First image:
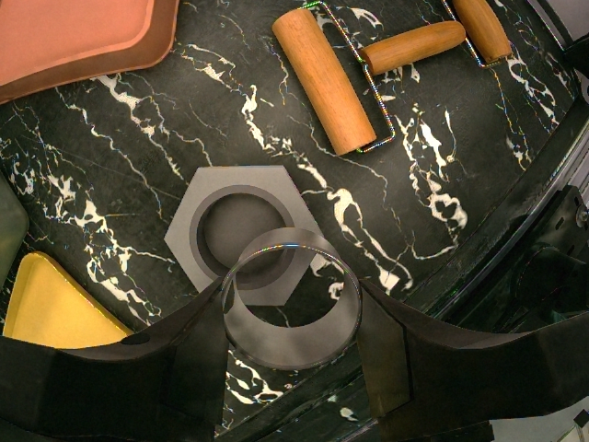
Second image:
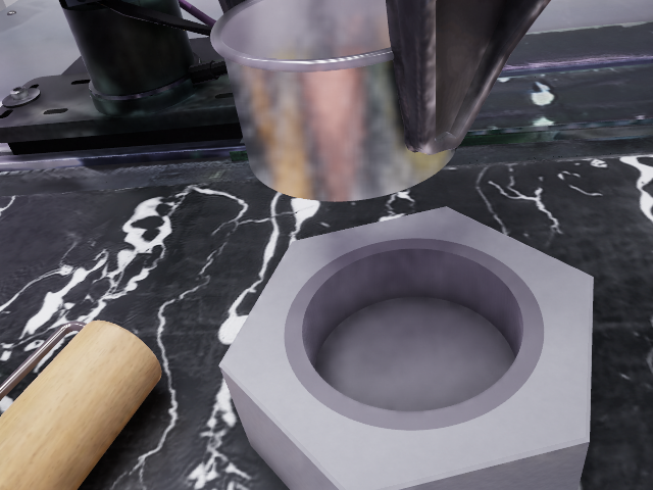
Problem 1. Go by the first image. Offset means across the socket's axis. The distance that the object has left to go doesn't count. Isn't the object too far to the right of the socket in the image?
Yes
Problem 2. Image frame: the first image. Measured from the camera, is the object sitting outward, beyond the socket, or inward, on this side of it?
Outward
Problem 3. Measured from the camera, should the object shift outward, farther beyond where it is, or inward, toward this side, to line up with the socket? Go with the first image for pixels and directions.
Inward
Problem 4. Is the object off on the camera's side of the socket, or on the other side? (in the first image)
the other side
